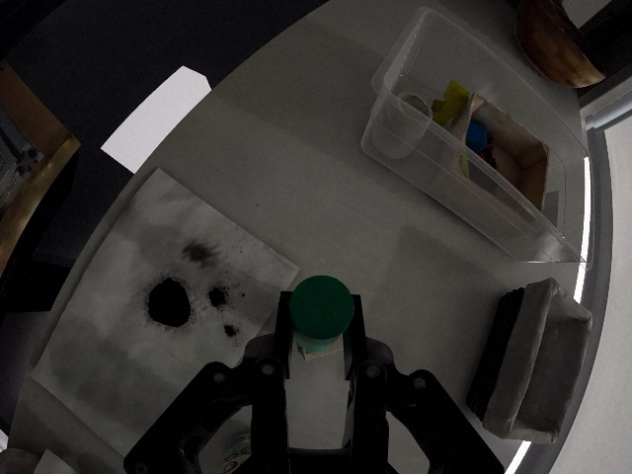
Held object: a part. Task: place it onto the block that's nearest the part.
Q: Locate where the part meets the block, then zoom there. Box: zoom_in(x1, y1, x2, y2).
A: zoom_in(250, 270, 380, 400)
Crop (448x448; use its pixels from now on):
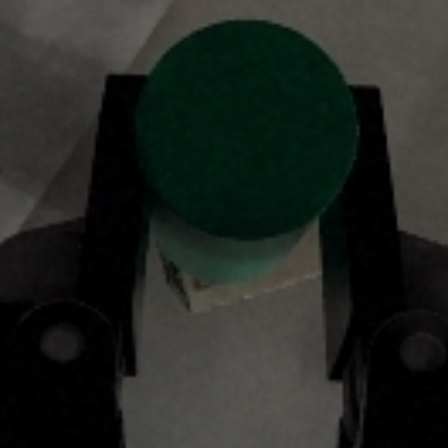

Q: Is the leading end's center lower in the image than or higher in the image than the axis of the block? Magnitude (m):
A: 0.0034 m higher

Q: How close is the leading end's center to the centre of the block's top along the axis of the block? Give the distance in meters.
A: 0.0054 m

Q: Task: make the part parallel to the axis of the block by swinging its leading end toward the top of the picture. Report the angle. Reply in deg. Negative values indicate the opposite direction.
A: 16

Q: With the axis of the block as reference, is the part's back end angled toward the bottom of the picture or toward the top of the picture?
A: Up

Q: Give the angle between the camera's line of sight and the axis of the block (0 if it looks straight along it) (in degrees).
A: 15

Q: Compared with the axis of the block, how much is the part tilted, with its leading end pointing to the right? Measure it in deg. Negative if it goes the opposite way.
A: 9

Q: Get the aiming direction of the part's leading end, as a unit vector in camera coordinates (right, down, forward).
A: [-0.05, 0.46, 0.89]

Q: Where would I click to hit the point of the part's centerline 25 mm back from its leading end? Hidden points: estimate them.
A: (233,183)

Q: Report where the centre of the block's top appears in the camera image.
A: (247,220)

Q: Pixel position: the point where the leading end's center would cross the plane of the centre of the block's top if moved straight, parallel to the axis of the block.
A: (219,203)

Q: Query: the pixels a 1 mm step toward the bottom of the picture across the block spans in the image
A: 5.1

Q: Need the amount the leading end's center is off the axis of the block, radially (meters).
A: 0.0063
